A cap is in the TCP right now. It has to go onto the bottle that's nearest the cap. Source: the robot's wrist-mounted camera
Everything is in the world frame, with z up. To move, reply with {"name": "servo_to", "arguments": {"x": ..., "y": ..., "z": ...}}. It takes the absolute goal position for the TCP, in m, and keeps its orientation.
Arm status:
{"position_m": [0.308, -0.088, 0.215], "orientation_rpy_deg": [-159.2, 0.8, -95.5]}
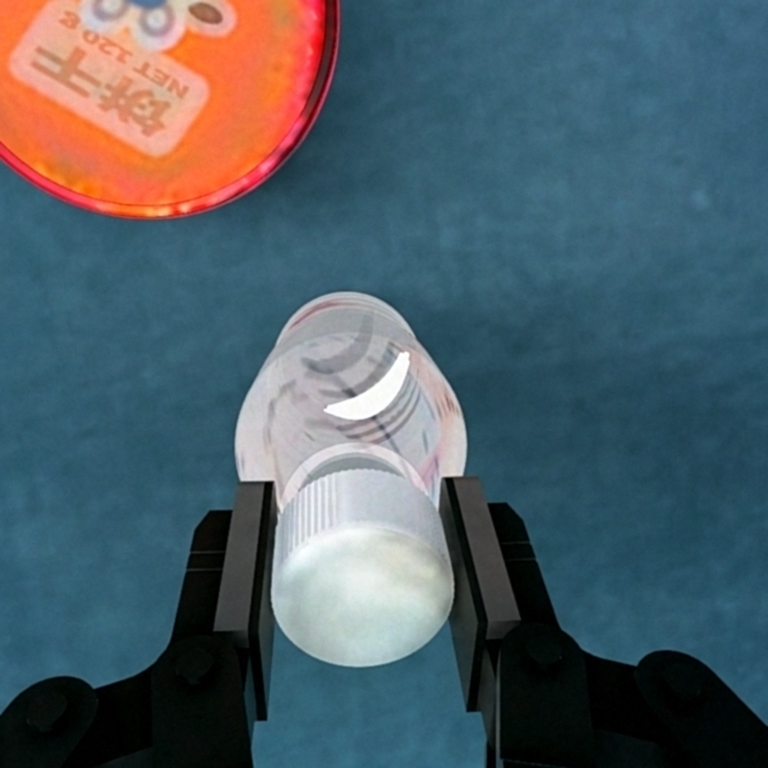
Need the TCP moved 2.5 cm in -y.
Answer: {"name": "servo_to", "arguments": {"x": 0.308, "y": -0.113, "z": 0.215}}
